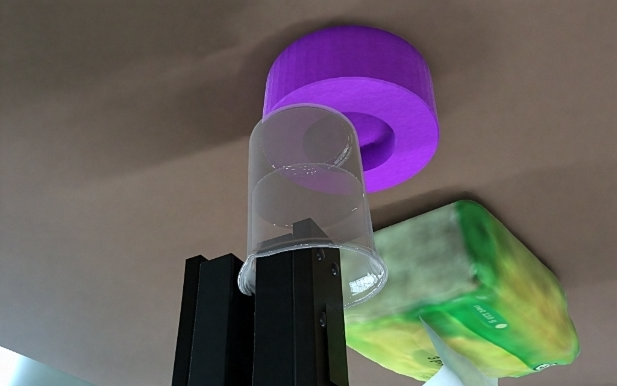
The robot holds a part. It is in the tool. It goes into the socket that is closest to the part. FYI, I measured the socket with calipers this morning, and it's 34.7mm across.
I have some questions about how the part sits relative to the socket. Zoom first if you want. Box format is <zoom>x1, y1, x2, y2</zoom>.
<zoom>110, 20, 440, 350</zoom>
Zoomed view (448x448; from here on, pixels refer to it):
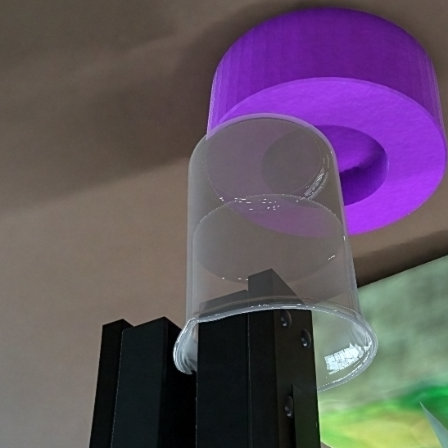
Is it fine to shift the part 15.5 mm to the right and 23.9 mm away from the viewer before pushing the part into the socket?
No. Swing the part's back end 5° to the left, pivoting on its leading end. Then make that move, and slide it straight in.
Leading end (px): [262, 159]
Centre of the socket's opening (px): [324, 169]
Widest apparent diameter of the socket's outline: 128 px
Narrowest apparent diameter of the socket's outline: 83 px
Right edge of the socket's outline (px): [388, 170]
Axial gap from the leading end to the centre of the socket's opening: 17.5 mm
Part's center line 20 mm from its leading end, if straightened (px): [258, 230]
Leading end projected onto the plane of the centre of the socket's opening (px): [264, 105]
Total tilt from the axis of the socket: 5°
